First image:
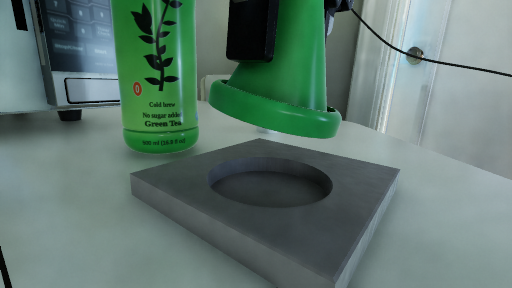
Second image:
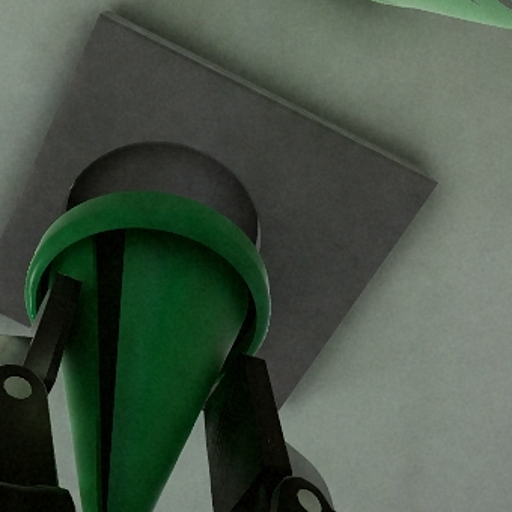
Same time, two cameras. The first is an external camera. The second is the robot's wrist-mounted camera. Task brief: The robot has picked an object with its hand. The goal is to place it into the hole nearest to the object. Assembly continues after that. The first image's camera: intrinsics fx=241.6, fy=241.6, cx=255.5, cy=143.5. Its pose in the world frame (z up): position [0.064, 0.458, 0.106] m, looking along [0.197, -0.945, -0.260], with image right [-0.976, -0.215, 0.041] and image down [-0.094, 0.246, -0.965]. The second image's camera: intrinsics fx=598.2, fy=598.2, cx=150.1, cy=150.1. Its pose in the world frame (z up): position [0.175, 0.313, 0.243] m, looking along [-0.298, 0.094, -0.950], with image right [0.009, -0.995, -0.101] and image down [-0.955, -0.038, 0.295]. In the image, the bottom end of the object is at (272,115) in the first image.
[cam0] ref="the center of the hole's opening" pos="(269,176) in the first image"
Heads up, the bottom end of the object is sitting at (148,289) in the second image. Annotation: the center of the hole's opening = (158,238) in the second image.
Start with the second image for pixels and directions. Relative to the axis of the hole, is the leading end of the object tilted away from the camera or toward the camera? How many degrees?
Toward, 12°
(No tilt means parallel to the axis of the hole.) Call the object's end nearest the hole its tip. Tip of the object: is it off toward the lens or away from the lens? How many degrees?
Toward the lens, 12°
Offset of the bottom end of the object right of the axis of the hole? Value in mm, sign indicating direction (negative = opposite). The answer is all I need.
0
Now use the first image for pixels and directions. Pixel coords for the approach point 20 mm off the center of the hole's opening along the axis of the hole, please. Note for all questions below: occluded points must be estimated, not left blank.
(271,142)
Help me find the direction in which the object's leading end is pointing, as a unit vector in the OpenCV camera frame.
[-0.24, 0.92, 0.29]
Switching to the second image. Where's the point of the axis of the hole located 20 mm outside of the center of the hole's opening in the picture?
(152,265)
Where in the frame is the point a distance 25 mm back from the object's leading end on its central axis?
(138,355)
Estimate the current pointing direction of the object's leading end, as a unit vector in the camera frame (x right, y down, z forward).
[0.10, -0.49, 0.87]
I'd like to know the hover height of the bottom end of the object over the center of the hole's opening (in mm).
35 mm
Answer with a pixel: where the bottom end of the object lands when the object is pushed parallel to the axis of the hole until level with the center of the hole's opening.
(159,237)
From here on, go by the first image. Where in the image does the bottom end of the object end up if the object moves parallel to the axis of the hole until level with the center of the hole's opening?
(268,175)
